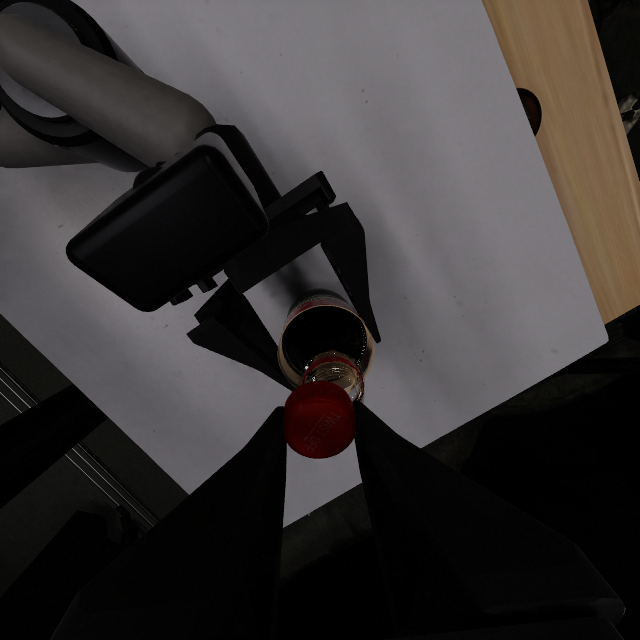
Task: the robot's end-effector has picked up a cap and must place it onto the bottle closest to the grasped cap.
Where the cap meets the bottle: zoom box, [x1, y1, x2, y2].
[230, 340, 400, 510]
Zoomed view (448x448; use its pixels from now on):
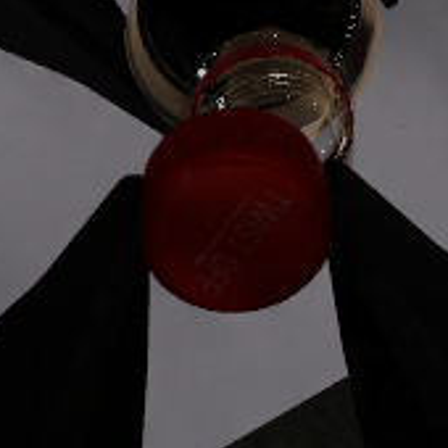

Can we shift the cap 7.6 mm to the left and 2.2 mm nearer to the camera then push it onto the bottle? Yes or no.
No. That move goes the wrong way. Swing the cap's tail end 2° nearer to the camera, pivoting on its leading end. Move the cap 7.6 mm to the right and 2.2 mm nearer to the camera. Then push it straight on.

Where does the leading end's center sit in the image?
[233, 186]

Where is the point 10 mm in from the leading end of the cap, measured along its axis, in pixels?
[237, 227]

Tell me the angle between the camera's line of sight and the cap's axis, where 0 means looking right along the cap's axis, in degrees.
36°

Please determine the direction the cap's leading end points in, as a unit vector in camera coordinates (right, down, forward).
[-0.06, -0.29, 0.96]

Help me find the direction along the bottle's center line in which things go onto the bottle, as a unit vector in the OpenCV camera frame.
[-0.05, -0.25, 0.97]

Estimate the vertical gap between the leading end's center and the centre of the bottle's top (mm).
1.2 mm

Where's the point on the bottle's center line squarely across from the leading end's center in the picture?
[278, 168]

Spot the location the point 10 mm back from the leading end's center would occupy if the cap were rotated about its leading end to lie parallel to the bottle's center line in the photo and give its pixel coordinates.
[236, 225]

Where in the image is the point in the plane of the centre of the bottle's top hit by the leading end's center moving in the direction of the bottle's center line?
[233, 182]
